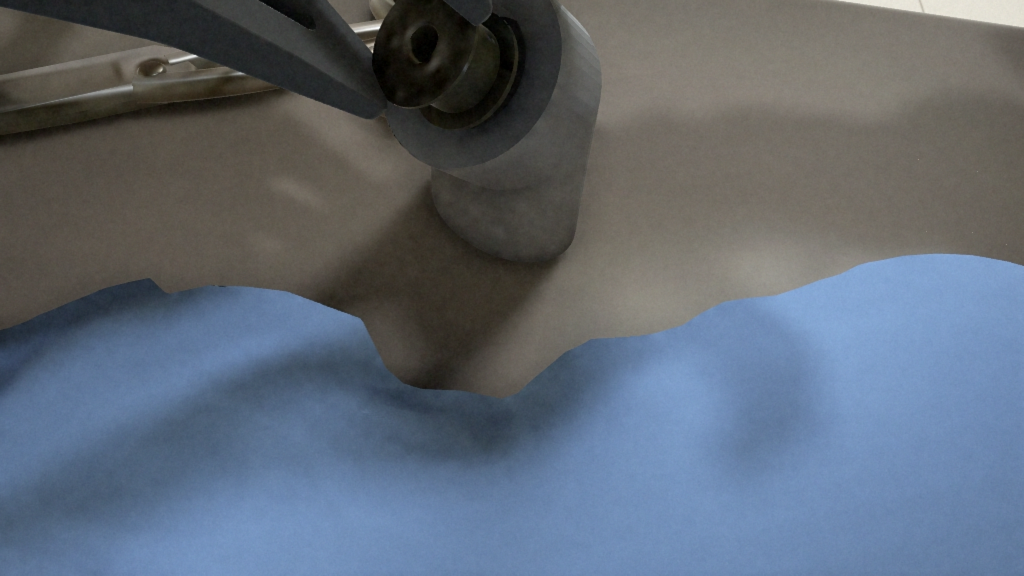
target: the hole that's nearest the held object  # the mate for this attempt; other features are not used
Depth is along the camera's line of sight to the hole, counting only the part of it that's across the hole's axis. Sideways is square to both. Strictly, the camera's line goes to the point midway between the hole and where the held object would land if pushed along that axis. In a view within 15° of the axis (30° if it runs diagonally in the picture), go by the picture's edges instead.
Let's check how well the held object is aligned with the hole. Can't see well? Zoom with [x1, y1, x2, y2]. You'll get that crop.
[360, 0, 640, 280]
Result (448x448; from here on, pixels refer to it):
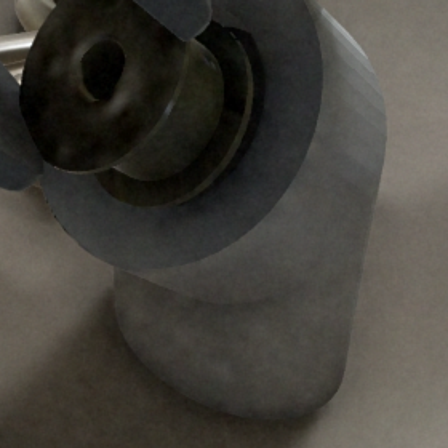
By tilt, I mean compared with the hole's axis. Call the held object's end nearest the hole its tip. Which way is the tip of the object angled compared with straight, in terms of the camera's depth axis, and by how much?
Toward the camera, 8.0°
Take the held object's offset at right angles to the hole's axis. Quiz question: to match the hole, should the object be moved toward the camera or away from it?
Away from it
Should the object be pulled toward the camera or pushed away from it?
pushed
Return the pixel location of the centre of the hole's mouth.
(169, 104)
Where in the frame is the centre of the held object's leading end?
(169, 114)
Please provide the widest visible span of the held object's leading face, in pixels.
202 px
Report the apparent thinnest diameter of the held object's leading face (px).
145 px
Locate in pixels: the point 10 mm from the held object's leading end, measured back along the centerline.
(108, 74)
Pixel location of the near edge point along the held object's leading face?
(233, 156)
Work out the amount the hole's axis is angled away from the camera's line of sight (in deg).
35.9°
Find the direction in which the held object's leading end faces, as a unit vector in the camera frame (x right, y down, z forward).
[0.54, 0.16, 0.82]
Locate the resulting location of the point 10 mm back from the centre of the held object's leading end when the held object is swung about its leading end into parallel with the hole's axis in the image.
(117, 80)
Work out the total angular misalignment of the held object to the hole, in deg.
8.0°
